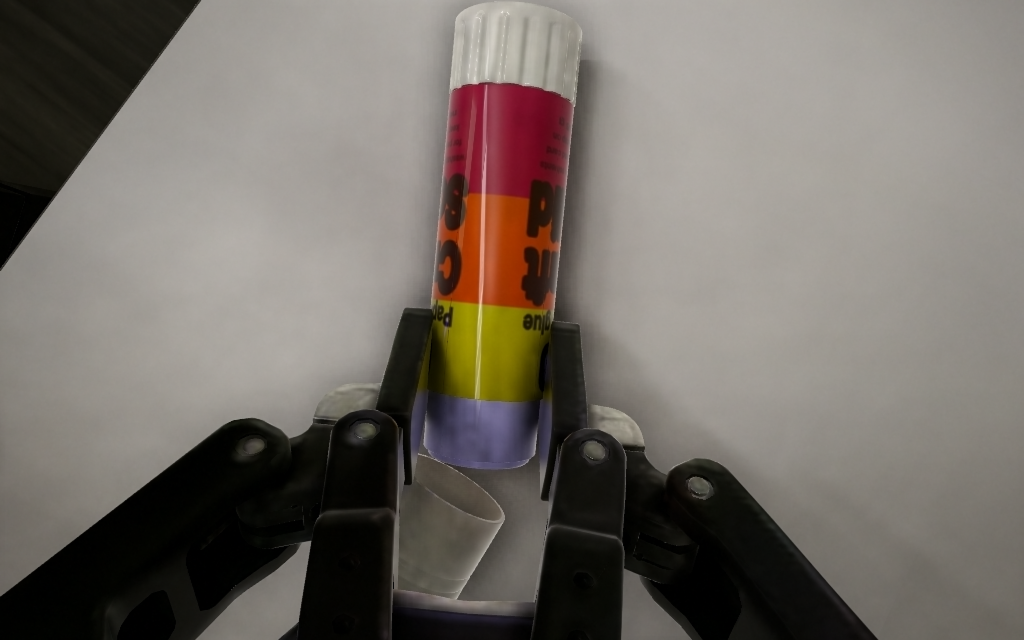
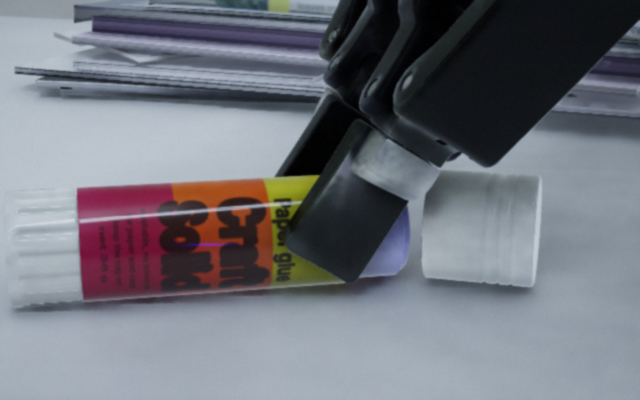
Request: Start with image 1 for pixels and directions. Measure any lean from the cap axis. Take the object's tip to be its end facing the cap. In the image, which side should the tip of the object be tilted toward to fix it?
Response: Left

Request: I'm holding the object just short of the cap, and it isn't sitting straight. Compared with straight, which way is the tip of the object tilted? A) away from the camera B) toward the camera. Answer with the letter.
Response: A

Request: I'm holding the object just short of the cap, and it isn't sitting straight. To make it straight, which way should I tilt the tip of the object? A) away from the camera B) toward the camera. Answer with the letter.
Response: B

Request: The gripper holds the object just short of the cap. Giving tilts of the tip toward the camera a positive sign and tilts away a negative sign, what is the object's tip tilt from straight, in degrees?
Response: -3°

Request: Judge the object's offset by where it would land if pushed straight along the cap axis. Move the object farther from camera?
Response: No

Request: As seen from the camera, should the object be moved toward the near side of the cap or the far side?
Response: near

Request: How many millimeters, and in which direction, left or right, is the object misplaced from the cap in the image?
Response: 1.4 mm, right
